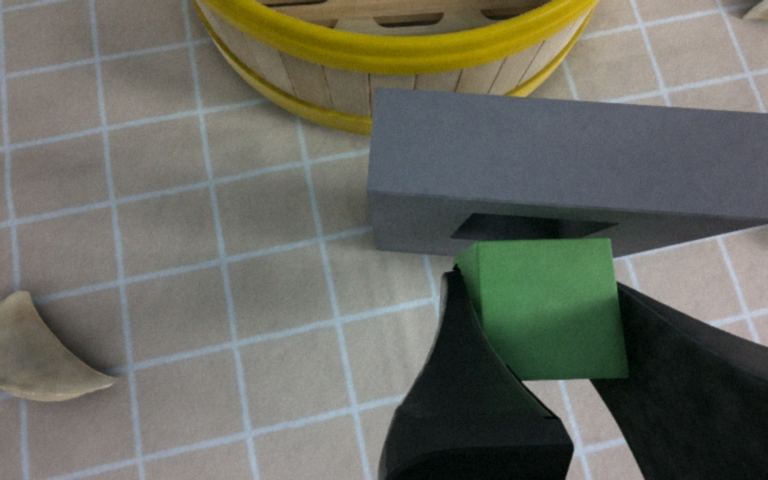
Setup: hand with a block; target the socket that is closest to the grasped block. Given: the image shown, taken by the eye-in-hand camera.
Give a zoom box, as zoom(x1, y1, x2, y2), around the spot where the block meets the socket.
zoom(320, 90, 710, 480)
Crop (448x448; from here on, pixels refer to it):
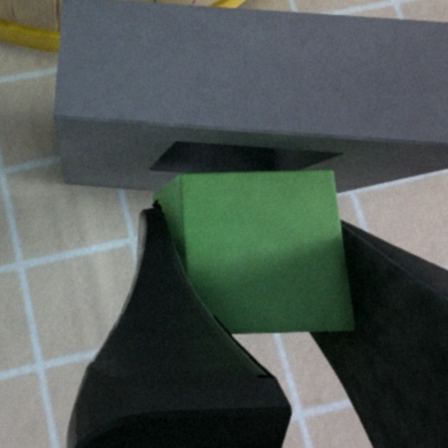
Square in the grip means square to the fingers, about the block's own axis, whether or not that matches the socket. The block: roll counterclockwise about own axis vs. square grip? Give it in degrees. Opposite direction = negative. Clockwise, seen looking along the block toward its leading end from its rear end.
1
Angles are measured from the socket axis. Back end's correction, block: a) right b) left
b
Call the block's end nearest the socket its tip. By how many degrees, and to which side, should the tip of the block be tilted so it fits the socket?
6° to the right
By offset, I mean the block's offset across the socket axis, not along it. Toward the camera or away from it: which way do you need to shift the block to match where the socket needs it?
Away
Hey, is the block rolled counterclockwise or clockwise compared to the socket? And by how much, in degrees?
0°
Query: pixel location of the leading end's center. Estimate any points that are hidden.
(230, 182)
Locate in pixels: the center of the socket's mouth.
(231, 163)
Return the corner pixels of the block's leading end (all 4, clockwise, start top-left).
(152, 193), (177, 172), (334, 168), (269, 190)
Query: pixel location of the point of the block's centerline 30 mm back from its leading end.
(241, 304)
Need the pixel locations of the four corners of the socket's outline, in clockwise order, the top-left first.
(174, 140), (345, 153), (273, 179), (147, 170)
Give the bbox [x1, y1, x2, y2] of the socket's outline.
[147, 140, 345, 179]
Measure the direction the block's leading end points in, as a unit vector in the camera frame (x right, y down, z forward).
[-0.03, -0.98, 0.19]
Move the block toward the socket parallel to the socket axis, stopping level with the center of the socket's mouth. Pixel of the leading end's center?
(230, 157)
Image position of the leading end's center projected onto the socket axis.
(230, 187)
